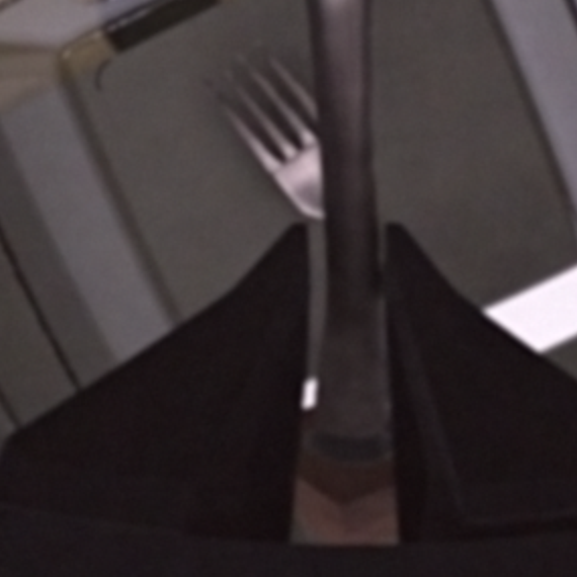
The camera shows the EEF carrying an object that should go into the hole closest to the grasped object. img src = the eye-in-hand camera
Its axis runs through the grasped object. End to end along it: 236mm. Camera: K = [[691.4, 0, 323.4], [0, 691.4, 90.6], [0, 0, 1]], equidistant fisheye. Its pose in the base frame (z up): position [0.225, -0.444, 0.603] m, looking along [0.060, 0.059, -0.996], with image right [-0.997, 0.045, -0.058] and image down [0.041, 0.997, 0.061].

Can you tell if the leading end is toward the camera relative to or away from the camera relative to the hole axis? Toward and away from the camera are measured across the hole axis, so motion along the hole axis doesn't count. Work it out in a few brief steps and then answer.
Leading end at (350, 434), hole at (349, 444)
Gap along the axis ≈ 12.5 mm
Pushed straight in, it lands at (352, 454)
Its miss has a component of 9.7 px toward the camera
Scale that way ≈ 3.35 px/mm
Offset = 9.7 / 3.35 = 2.9 mm
Answer: toward
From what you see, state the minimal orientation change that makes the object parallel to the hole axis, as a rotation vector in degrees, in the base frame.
[-5, 1, 1]
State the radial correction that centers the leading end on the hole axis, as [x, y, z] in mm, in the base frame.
[0.8, -1.5, -2.4]
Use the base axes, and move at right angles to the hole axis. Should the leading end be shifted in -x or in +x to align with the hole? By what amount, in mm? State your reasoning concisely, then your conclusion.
Move right ≈ -0.5 mm, along [-1.00, -0.05, -0.07]
Move away from the camera ≈ 2.9 mm, along [0.09, -0.54, -0.84]
x: -0.5 × -1.0 + 2.9 × 0.09 = 0.8 mm
Answer: +x, 0.8 mm
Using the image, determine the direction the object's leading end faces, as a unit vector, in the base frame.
[0.02, 0.89, -0.46]
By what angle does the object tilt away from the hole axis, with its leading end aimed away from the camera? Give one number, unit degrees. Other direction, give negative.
-5
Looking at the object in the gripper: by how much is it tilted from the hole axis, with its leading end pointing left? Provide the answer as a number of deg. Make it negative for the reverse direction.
1
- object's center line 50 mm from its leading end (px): (345, 303)
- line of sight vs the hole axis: 25°
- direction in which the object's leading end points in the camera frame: [0.05, 0.86, 0.51]
